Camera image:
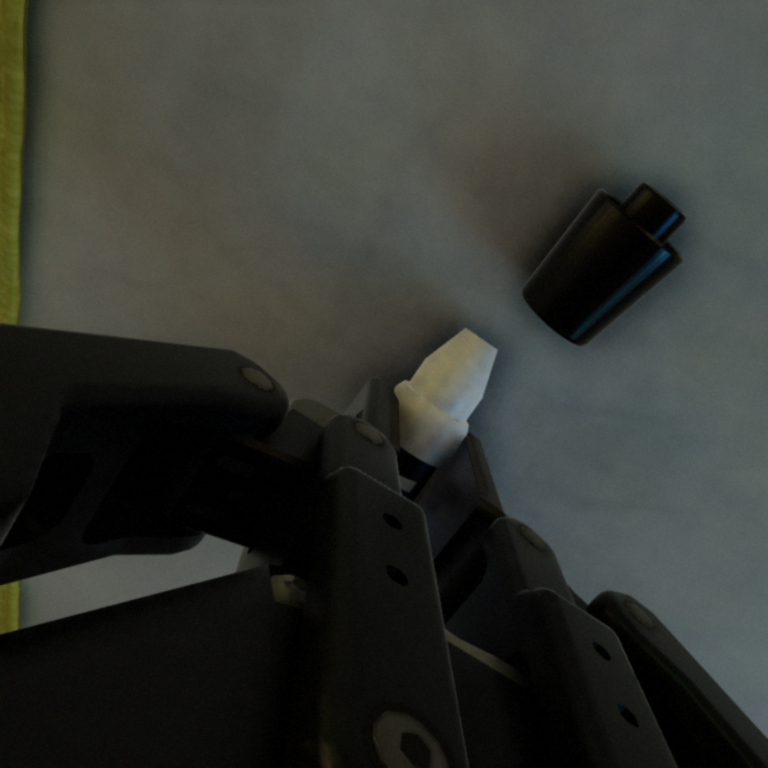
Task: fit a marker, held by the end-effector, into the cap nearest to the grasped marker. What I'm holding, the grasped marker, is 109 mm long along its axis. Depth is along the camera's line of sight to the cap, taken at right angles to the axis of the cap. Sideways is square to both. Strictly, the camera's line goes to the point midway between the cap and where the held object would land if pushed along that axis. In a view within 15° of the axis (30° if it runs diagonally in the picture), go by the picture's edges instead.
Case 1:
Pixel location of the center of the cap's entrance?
(553, 316)
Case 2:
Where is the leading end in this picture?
(481, 338)
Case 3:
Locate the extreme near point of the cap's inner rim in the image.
(548, 324)
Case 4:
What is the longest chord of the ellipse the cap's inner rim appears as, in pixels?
76
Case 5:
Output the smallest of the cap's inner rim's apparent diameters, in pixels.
18
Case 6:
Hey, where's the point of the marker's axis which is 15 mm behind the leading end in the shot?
(440, 397)
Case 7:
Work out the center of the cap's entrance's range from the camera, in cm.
12.8 cm
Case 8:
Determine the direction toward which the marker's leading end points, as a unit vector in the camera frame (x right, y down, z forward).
[0.56, -0.82, -0.14]
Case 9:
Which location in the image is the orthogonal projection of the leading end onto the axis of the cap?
(506, 365)
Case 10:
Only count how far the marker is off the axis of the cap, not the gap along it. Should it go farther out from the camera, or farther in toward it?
Farther in toward the camera, 2.0 mm.
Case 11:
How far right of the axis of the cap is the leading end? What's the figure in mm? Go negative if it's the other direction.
-7.5
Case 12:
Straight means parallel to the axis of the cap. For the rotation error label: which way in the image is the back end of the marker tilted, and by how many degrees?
Right, 7°
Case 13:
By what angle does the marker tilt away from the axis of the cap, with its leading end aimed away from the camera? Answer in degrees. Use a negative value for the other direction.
19
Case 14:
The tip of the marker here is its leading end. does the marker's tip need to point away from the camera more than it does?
no
